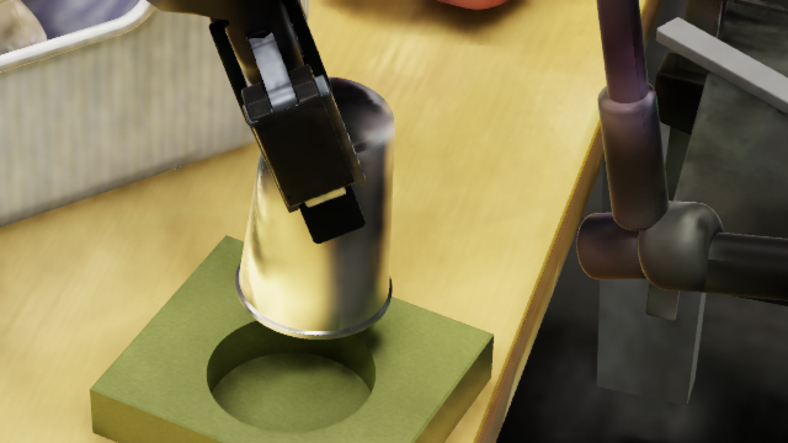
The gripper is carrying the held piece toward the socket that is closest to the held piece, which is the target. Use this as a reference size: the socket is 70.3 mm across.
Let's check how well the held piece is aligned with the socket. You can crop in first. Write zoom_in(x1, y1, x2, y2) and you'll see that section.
zoom_in(160, 13, 590, 443)
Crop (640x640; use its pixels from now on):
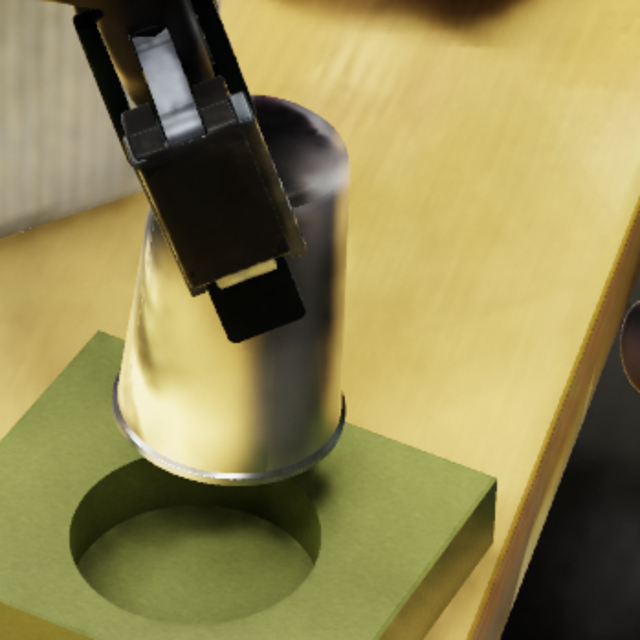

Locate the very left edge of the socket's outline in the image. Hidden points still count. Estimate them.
[68, 535]

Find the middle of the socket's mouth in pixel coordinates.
[195, 535]

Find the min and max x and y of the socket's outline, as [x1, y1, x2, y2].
[69, 449, 321, 624]

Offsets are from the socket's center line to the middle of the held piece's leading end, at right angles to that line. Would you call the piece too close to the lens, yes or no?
No

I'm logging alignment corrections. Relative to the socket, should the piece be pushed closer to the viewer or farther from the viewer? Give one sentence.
It should be pushed closer to the viewer.

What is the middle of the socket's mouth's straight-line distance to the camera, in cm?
113.5 cm

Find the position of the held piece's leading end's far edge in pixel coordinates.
[228, 330]

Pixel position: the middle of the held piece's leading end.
[228, 406]

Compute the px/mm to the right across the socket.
3.6

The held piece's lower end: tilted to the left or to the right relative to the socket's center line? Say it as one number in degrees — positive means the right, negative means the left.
-4.3

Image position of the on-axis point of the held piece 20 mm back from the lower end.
[234, 351]

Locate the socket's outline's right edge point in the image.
[321, 534]

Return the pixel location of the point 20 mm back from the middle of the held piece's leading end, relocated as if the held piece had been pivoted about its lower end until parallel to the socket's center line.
[229, 352]

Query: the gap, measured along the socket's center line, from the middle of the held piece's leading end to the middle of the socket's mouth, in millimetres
31 mm

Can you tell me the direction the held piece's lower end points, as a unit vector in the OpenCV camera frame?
[-0.10, 0.76, 0.64]

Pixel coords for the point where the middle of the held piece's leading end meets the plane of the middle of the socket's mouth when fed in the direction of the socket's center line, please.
[228, 488]

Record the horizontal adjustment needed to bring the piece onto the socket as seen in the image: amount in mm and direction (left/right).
9 mm left

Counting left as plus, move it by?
9 mm

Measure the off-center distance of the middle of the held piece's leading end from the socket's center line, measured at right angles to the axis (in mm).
21 mm
